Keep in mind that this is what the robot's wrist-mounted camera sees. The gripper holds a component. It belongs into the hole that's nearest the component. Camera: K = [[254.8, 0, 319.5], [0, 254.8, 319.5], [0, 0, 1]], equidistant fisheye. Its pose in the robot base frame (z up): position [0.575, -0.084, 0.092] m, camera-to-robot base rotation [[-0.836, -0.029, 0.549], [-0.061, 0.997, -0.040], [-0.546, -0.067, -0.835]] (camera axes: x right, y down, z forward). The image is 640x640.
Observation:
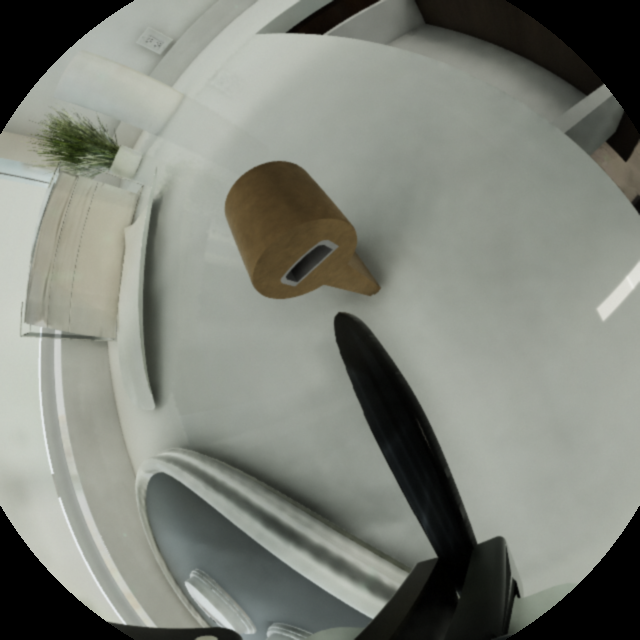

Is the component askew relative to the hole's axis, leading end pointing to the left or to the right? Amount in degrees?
1° right
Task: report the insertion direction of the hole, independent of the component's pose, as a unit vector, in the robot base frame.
[0.59, -0.80, 0.00]
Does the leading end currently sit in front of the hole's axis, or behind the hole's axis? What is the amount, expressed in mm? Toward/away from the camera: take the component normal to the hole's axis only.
8.1 mm behind
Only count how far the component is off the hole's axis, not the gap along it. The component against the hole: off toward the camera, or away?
away
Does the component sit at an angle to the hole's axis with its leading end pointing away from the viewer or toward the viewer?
away
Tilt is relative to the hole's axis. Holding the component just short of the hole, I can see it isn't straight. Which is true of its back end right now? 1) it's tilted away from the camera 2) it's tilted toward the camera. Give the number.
2
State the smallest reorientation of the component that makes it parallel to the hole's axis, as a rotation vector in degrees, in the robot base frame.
[-2, -1, 1]
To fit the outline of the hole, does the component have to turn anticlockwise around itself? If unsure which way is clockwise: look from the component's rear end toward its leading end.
no
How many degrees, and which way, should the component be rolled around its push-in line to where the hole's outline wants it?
10° clockwise.
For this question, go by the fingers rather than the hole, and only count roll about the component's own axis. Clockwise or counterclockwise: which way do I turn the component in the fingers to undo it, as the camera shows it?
clockwise
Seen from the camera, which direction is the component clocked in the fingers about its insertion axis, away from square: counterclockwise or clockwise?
counterclockwise
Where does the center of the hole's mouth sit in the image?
[307, 263]
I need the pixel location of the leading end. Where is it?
[339, 313]
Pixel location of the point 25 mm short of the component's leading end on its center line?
[389, 406]
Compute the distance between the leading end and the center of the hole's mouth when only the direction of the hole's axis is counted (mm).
11.8
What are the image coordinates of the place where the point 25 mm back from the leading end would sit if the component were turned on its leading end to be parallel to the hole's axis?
[391, 405]
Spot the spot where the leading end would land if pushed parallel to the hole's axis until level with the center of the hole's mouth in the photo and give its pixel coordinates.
[317, 277]
